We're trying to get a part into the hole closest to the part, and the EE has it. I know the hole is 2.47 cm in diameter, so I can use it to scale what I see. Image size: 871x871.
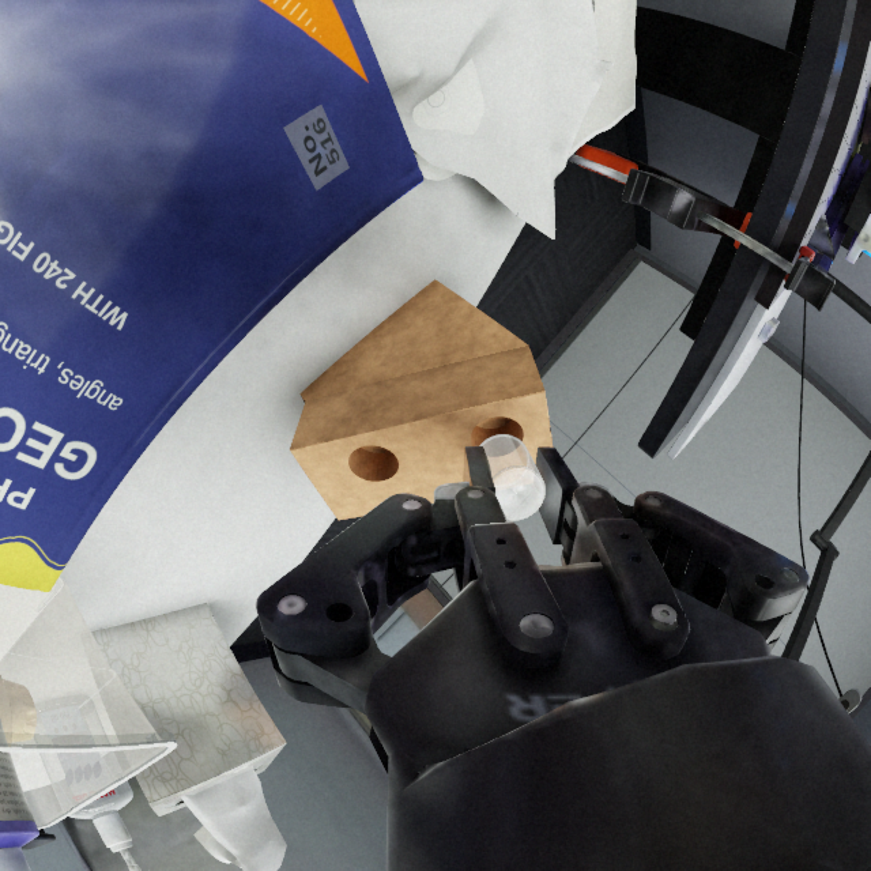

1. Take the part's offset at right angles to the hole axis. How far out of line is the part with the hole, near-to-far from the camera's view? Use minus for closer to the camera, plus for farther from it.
-2 mm
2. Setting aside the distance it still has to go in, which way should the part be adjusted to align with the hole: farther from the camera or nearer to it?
Farther
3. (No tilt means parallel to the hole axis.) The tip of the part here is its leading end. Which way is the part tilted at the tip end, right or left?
Left
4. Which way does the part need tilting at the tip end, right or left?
Right
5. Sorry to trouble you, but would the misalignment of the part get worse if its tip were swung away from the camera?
Yes
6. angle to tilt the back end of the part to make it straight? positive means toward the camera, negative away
-24°
